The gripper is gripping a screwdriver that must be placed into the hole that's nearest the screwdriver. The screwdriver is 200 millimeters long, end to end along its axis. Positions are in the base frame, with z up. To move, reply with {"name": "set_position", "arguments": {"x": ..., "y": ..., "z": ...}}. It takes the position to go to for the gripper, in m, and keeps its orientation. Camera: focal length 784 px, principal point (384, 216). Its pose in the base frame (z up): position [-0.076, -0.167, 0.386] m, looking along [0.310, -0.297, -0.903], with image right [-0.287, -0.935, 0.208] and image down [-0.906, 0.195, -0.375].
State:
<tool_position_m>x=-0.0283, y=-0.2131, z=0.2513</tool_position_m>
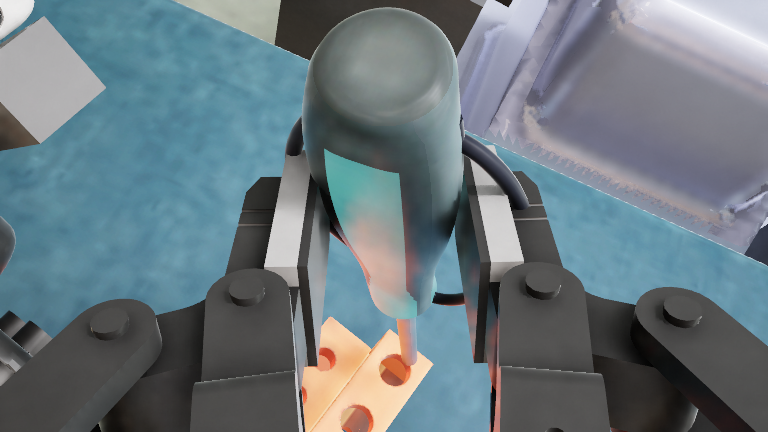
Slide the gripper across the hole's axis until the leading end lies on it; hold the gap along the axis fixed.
{"name": "set_position", "arguments": {"x": -0.0277, "y": -0.2098, "z": 0.2513}}
